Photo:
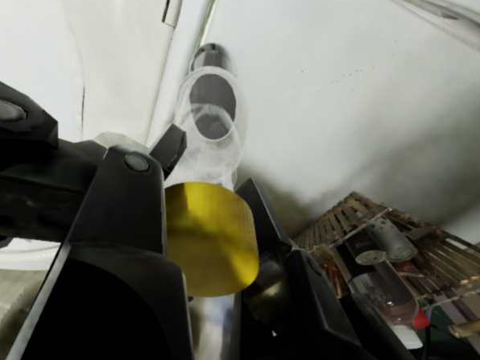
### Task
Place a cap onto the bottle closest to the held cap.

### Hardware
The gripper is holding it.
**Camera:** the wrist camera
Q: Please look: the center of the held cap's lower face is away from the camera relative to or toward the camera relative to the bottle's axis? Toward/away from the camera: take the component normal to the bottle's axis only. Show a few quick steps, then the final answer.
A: Leading end at (199, 222), bottle at (197, 201)
Gap along the axis ≈ 14.1 mm
Pushed straight on, it lands at (202, 194)
Its miss has a component of 7.8 px toward the camera
Scale that way ≈ 1.86 px/mm
Offset = 7.8 / 1.86 = 4.2 mm
Answer: Toward
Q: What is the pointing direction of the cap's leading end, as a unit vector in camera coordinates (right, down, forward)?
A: [0.09, -0.61, 0.79]
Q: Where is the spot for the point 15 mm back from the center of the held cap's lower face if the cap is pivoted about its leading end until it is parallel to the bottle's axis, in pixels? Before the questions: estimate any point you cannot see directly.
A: (194, 264)
